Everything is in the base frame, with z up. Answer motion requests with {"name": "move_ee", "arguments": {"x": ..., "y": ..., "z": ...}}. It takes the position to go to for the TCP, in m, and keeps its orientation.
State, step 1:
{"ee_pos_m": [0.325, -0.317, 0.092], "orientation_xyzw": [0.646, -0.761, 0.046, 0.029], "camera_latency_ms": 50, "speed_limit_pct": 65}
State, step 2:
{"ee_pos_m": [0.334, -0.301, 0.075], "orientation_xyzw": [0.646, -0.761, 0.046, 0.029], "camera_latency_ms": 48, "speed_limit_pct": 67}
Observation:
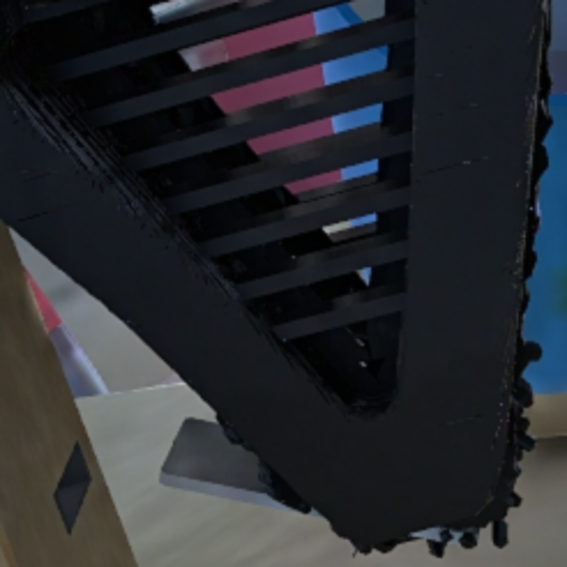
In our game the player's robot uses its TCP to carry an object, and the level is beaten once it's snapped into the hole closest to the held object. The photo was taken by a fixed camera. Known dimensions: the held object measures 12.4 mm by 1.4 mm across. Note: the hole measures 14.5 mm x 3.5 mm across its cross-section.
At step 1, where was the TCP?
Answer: [0.325, -0.317, 0.092]
